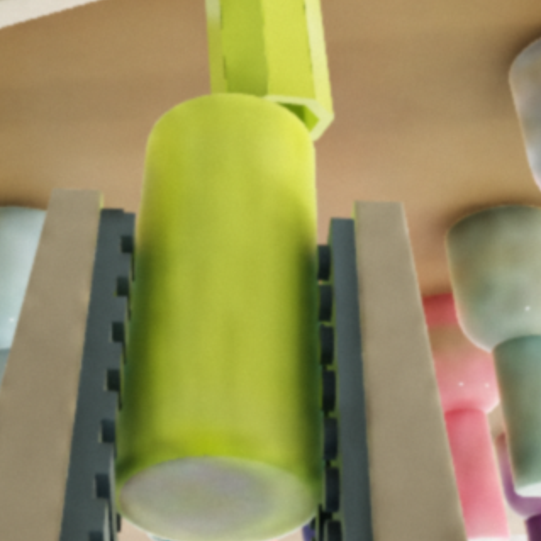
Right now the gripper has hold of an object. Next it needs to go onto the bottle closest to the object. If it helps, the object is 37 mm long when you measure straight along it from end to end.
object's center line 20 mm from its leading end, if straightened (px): (245, 341)
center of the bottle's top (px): (273, 124)
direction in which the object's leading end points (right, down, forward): [0.01, -0.67, 0.74]

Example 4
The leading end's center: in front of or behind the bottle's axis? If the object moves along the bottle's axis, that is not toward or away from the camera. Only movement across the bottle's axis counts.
in front
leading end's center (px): (230, 145)
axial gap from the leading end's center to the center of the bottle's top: 6 mm
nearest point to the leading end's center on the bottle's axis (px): (278, 172)
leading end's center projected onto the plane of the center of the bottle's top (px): (227, 95)

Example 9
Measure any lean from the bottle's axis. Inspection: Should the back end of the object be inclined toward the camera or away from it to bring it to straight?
The back end should be inclined 13° away from the camera.

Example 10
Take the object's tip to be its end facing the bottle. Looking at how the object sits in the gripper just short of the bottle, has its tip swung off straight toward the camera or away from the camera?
Its tip has swung 13° away from the camera.
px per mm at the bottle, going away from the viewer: 4.4

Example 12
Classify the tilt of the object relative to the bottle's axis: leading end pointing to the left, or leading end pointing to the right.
right

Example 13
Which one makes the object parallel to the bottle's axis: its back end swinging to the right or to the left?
right
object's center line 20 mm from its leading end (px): (223, 319)
